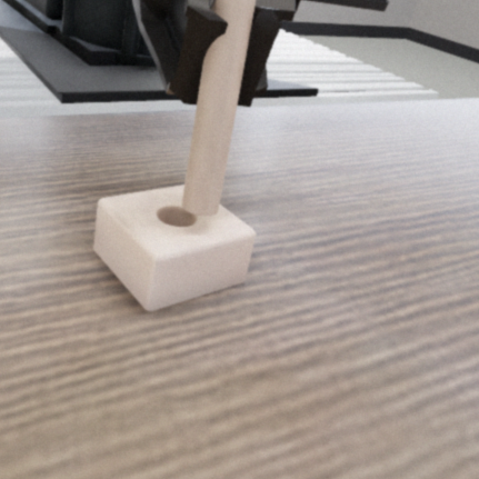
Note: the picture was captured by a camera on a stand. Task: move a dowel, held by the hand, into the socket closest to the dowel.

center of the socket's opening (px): x=176, y=214
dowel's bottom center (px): x=199, y=208
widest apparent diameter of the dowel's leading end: 37 px
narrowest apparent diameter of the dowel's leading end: 15 px
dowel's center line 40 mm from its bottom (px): x=229, y=39
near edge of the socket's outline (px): x=174, y=224
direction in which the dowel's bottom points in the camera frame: [-0.15, 0.92, 0.36]
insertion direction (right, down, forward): [-0.14, 0.89, 0.44]
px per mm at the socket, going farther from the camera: 1.9
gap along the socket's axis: 5 mm
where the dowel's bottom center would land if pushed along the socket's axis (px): x=196, y=224
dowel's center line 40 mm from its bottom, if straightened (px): x=230, y=41
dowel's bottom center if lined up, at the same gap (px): x=179, y=198
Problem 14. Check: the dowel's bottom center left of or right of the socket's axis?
right
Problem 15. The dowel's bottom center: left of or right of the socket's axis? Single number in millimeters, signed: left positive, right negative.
-5
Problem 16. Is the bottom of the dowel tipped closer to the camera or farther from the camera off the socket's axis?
closer
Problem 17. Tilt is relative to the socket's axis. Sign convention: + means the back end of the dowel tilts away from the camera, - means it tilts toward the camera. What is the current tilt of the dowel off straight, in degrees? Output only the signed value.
+4.7
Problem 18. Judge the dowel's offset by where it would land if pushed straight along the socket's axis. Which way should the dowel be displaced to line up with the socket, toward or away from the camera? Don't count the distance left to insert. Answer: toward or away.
away
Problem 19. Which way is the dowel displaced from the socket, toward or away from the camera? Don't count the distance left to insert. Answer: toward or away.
toward
